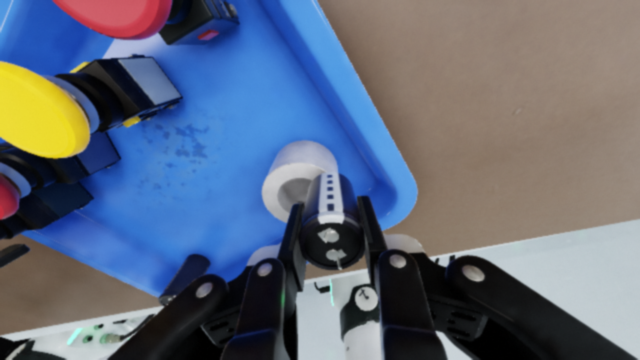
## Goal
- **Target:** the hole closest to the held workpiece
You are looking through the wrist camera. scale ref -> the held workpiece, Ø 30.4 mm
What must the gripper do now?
Tilt the held workpiece's rear end 9 degrees to the far side, pivoting on its leading end. Move the held workpiece 20.5 mm left and 13.0 mm to the far side. Then guide it straight in.
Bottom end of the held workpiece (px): (330, 192)
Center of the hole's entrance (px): (301, 198)
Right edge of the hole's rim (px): (325, 199)
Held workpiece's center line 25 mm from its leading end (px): (331, 212)
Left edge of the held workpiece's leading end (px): (308, 190)
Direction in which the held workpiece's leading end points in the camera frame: [0.04, -0.39, 0.92]
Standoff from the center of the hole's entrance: 8.3 mm
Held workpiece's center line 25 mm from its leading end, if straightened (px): (332, 218)
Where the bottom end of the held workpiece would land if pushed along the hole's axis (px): (330, 185)
